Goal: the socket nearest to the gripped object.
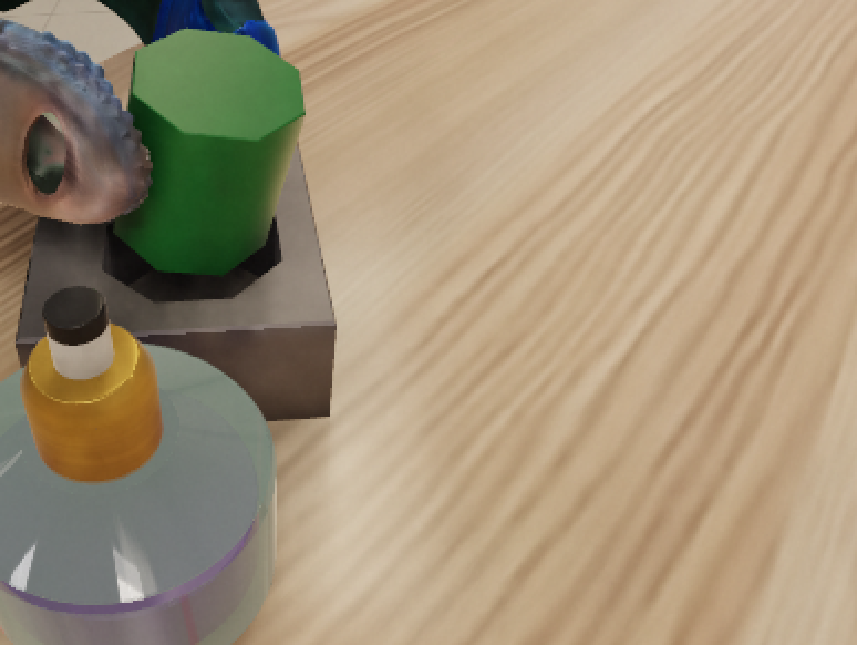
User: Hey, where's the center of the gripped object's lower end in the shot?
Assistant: (189, 217)

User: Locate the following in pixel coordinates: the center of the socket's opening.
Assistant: (191, 242)

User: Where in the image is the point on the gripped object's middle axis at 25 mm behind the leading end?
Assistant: (215, 96)

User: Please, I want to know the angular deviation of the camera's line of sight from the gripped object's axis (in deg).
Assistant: 44.1°

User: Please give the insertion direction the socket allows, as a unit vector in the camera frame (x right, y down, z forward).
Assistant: [-0.06, 0.73, 0.68]

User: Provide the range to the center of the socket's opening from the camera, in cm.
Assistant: 14.7 cm

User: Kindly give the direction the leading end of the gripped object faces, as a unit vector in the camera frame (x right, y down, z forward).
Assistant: [-0.27, 0.59, 0.76]

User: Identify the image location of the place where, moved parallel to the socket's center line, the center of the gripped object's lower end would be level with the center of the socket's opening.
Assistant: (190, 243)

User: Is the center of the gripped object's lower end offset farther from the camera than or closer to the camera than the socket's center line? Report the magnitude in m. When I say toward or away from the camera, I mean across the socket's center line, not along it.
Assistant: Closer, 0.0002 m

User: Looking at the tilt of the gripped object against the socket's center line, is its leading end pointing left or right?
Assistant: Left

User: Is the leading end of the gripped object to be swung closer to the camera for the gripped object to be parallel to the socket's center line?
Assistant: Yes

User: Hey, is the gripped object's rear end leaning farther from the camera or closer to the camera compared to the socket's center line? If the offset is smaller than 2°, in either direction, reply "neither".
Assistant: Closer
